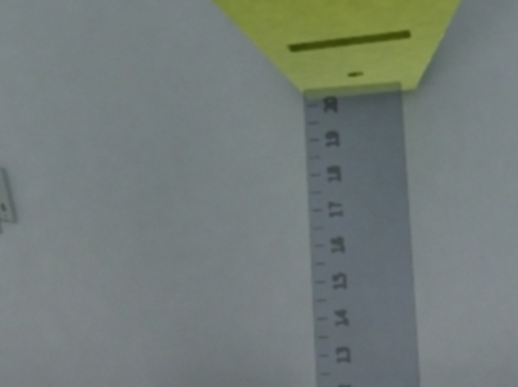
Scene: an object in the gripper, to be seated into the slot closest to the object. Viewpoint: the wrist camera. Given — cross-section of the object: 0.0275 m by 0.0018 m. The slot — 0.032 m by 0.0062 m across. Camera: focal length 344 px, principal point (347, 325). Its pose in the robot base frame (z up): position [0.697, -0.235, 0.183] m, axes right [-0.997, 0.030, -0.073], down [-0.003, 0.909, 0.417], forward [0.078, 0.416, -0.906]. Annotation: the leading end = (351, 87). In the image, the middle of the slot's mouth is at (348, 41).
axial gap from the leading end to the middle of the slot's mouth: 9 mm
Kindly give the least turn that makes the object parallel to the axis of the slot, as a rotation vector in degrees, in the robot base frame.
[-28, -1, -1]
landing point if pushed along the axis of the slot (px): (349, 47)
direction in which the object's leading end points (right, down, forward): [-0.05, -1.00, 0.06]
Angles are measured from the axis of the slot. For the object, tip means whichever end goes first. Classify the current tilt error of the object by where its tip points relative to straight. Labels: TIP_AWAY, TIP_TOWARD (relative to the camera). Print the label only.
TIP_AWAY
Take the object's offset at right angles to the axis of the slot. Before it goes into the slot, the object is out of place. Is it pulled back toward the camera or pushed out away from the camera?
Pushed out
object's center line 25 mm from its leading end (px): (356, 173)
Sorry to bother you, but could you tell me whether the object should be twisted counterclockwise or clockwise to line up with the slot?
Counterclockwise
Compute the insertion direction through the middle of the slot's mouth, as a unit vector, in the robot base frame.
[0.05, -1.00, 0.00]
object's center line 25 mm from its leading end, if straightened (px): (357, 183)
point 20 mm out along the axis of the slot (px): (353, 129)
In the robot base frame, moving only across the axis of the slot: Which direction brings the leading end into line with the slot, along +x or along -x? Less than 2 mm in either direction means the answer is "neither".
neither
